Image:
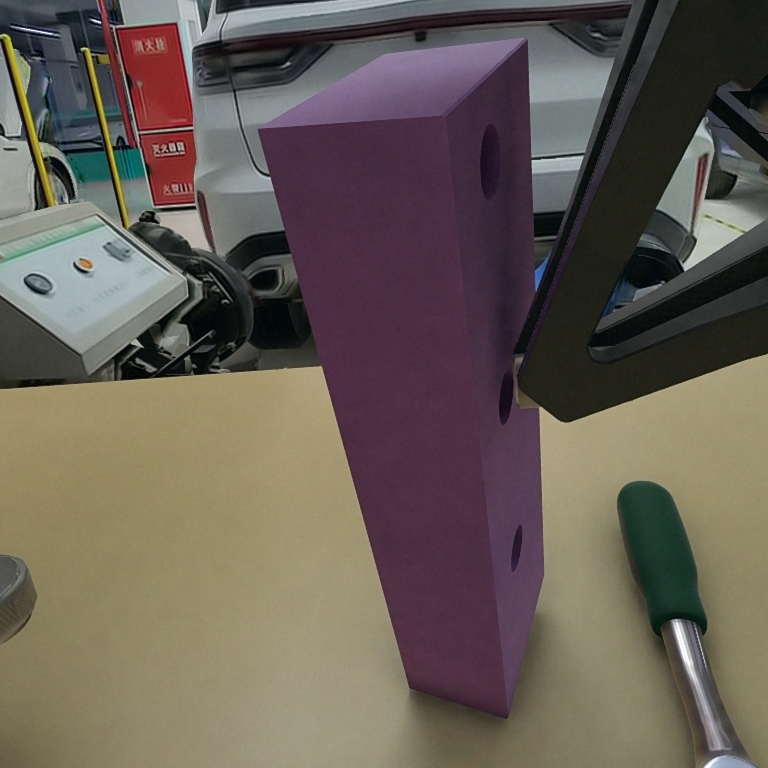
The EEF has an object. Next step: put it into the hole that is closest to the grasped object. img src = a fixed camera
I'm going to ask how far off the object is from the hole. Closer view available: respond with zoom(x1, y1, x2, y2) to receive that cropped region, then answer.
zoom(390, 300, 550, 460)
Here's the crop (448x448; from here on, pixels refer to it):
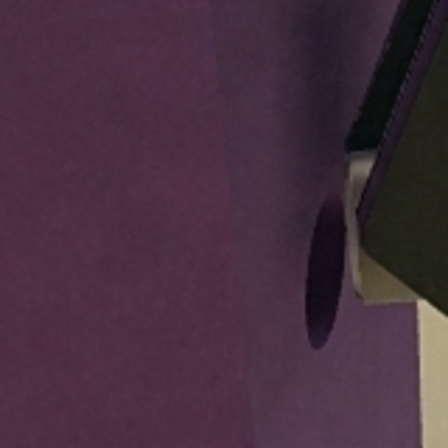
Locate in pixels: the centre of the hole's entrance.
(326, 270)
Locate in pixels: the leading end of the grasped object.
(351, 228)
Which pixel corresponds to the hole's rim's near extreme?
(307, 269)
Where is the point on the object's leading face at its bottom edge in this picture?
(356, 304)
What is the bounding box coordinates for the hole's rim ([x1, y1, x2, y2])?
[305, 189, 346, 351]
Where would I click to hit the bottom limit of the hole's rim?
(317, 351)
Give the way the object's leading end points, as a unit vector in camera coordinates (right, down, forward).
[-0.97, 0.08, 0.24]
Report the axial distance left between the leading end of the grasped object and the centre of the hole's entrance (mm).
3 mm
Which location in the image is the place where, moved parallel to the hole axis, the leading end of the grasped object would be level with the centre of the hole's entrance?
(311, 224)
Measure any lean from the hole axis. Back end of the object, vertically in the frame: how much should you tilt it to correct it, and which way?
10°, down
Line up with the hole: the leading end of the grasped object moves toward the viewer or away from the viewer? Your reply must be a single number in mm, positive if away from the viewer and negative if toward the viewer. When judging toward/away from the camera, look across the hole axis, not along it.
7
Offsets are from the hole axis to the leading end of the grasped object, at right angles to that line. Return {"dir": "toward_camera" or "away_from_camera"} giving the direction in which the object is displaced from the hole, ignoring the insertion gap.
{"dir": "toward_camera"}
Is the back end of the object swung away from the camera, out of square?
Yes
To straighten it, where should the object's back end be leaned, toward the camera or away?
It should be leaned toward the camera.
